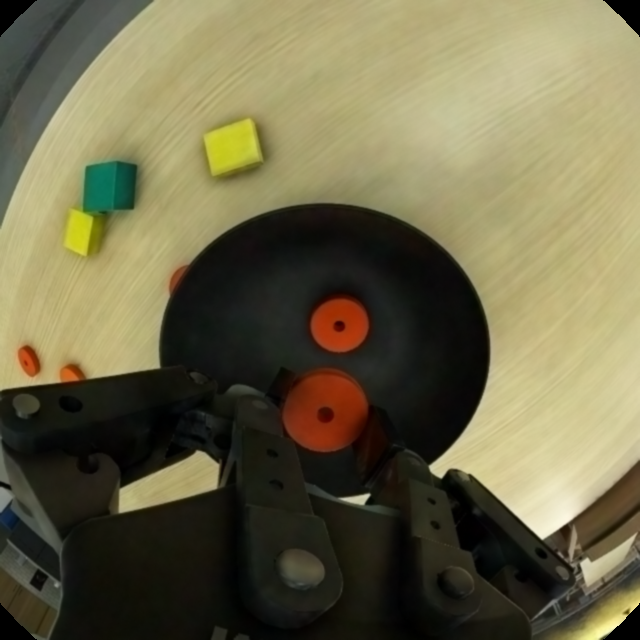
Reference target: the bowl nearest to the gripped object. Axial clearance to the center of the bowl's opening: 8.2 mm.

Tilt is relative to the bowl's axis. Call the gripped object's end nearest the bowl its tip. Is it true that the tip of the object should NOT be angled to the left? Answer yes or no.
yes
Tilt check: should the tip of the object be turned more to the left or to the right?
right
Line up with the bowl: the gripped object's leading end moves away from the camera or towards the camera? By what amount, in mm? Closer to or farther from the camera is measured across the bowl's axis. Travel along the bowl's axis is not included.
Towards, 2 mm
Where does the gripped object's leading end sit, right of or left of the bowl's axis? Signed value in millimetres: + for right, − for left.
1
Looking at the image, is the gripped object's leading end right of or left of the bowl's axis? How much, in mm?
Right, 1 mm
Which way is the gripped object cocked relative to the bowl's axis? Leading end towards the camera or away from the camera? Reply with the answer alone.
Away
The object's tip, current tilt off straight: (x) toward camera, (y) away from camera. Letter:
y
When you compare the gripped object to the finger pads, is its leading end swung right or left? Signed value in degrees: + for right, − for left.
0.0
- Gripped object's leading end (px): [324, 406]
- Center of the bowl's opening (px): [323, 393]
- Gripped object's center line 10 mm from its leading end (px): [325, 414]
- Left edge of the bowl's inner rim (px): [164, 382]
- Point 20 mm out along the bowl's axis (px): [322, 420]
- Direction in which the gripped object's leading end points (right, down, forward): [-0.02, -0.06, 1.00]
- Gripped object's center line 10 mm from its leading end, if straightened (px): [324, 420]
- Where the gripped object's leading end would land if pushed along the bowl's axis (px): [324, 396]
